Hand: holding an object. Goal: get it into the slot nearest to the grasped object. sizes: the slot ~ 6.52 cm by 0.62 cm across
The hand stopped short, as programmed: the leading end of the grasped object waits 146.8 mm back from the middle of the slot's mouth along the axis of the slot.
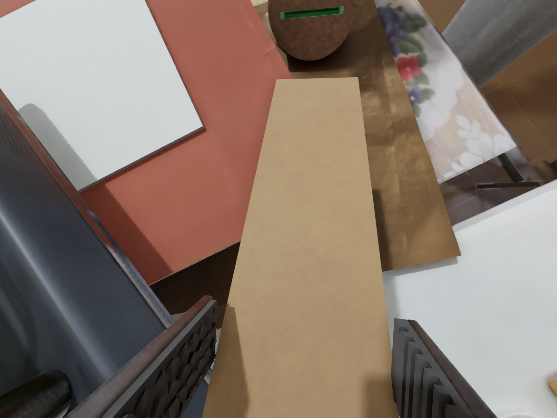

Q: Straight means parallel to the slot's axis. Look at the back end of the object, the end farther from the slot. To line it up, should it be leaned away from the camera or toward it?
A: Toward it
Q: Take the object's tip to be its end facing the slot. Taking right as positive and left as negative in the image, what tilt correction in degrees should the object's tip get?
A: -4°
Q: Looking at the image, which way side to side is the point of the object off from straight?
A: Right
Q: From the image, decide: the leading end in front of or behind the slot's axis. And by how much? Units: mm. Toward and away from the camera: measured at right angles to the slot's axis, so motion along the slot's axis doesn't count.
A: Behind, 0.4 mm
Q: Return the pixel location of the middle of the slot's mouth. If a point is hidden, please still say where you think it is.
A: (311, 13)
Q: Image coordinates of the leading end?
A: (316, 80)
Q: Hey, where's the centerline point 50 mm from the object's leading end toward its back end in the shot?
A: (313, 126)
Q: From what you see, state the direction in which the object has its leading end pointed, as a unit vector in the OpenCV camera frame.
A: [0.09, -0.87, 0.49]
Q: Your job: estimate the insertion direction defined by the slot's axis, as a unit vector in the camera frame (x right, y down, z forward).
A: [0.03, -0.84, 0.55]
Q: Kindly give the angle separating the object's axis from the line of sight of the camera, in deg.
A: 31 deg
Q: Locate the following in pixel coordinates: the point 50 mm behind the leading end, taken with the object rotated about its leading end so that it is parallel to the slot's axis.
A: (319, 122)
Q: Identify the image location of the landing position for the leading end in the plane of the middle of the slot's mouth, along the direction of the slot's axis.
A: (311, 13)
